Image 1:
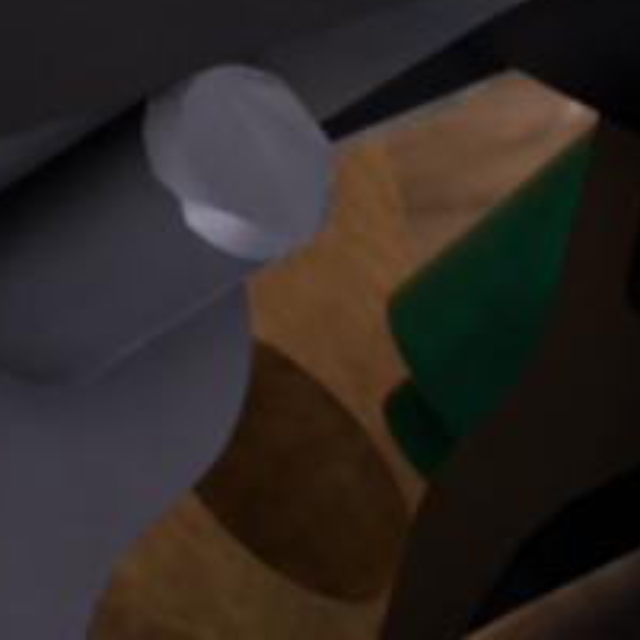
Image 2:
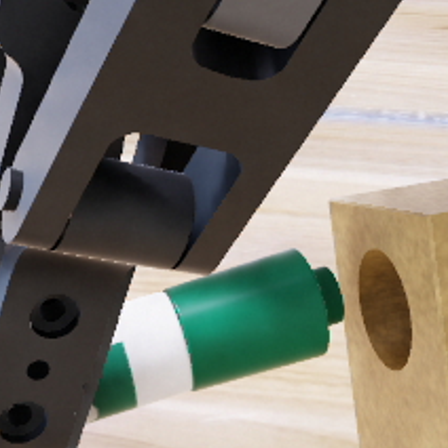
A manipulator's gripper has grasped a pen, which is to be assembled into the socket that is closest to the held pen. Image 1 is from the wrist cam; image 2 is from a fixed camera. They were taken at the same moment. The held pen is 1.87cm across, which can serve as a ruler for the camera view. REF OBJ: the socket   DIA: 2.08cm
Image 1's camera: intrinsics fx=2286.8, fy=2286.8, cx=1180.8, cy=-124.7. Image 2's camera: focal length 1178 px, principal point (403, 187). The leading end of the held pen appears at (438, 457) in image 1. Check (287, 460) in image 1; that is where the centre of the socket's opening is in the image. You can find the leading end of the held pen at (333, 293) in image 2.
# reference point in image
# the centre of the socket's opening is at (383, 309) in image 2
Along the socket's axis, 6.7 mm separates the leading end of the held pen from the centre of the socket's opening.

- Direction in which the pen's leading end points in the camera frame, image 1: [-0.74, 0.67, -0.07]
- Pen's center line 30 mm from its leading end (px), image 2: (159, 346)
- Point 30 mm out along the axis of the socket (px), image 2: (210, 347)
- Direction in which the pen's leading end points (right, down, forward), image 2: [0.90, -0.25, 0.36]
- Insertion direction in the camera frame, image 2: [0.90, -0.15, 0.42]
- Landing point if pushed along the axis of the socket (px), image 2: (370, 286)
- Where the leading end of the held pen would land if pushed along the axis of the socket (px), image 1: (355, 529)

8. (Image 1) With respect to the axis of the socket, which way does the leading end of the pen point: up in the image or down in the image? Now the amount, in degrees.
Down, 1.6°

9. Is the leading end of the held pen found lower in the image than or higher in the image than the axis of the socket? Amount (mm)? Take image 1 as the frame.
Lower, 5.8 mm

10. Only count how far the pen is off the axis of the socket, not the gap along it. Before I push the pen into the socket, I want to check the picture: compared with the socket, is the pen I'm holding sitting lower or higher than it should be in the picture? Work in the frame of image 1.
lower

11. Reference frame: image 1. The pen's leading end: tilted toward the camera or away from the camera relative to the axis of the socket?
Toward

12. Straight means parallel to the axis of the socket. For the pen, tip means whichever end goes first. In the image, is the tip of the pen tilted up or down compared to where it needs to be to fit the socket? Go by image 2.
up

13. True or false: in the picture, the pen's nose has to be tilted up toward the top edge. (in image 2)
False
